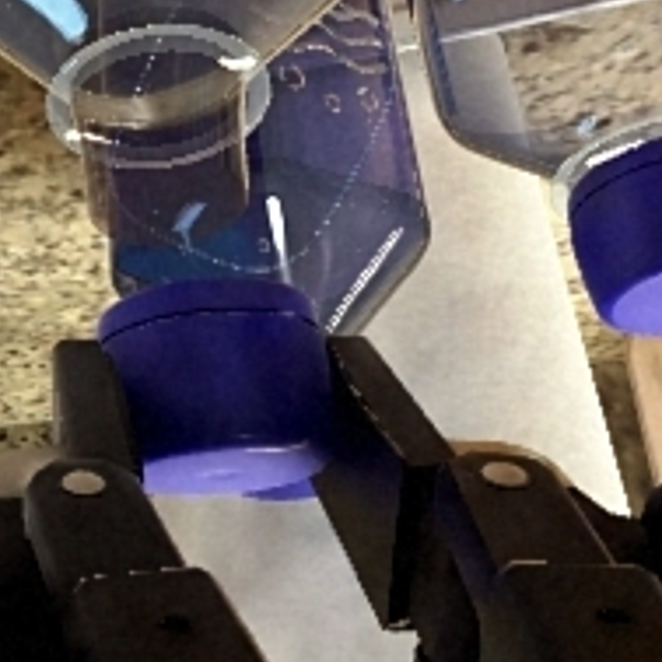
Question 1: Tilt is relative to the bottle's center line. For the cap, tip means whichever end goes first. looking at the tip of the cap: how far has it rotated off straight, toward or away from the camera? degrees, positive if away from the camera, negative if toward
-8°

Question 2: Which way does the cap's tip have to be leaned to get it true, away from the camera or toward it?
Away

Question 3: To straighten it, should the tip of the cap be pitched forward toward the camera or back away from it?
The tip should be pitched back away from the camera.

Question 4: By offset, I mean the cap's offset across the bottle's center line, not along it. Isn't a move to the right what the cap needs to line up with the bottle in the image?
No
